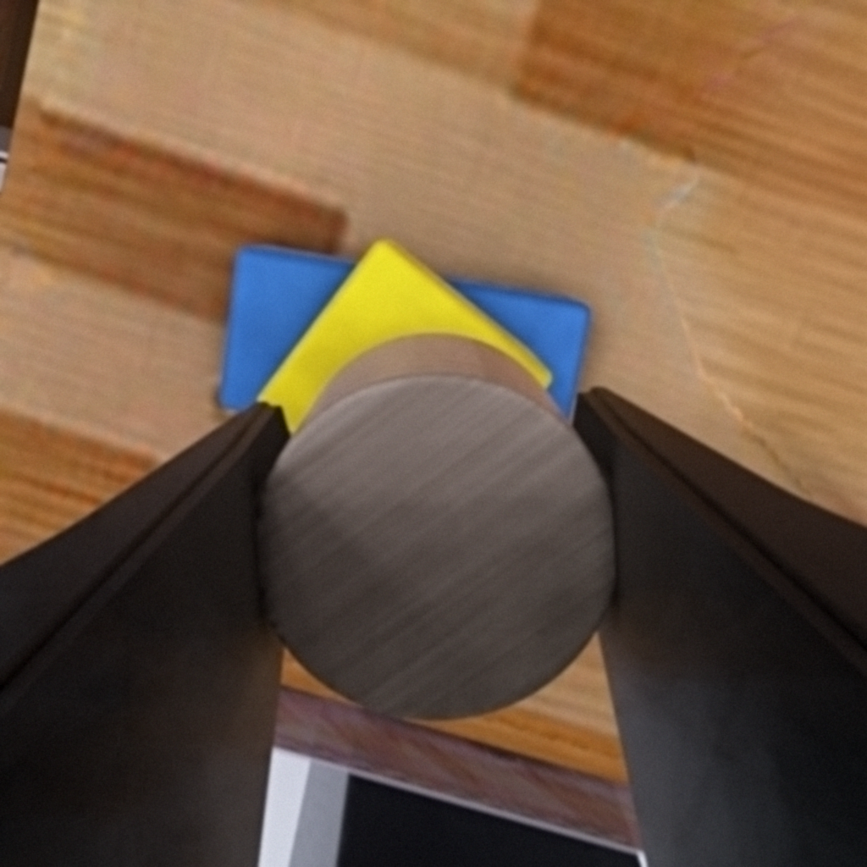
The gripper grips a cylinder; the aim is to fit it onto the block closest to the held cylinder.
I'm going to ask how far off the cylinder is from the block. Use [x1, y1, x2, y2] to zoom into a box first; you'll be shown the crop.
[70, 130, 610, 670]
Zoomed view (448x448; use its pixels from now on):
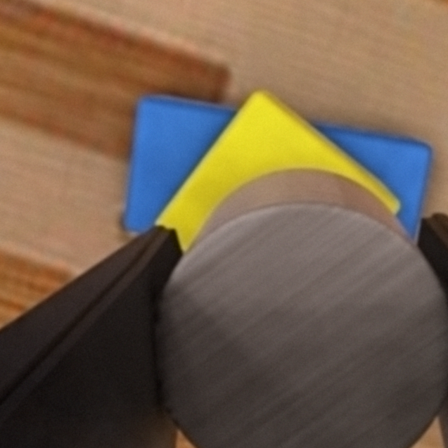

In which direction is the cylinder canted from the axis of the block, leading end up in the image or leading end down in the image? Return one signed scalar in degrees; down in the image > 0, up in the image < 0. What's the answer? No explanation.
-1

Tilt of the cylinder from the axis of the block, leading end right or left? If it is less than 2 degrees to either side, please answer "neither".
neither

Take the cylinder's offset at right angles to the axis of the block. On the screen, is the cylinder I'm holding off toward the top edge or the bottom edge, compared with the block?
bottom

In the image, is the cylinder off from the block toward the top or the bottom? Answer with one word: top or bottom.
bottom
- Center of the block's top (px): (277, 216)
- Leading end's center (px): (301, 278)
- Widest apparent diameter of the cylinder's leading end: 223 px
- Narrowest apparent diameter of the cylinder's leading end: 214 px
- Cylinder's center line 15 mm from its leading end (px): (302, 311)
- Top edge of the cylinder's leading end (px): (301, 167)
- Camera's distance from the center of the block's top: 13.3 cm
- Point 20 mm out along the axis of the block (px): (275, 238)
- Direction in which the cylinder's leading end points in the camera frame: [-0.01, -0.22, 0.97]

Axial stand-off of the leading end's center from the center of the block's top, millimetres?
Hard to tell when looking along the axis: about 23 to 38 mm. A look from the side would settle it.
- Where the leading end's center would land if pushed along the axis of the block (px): (299, 234)
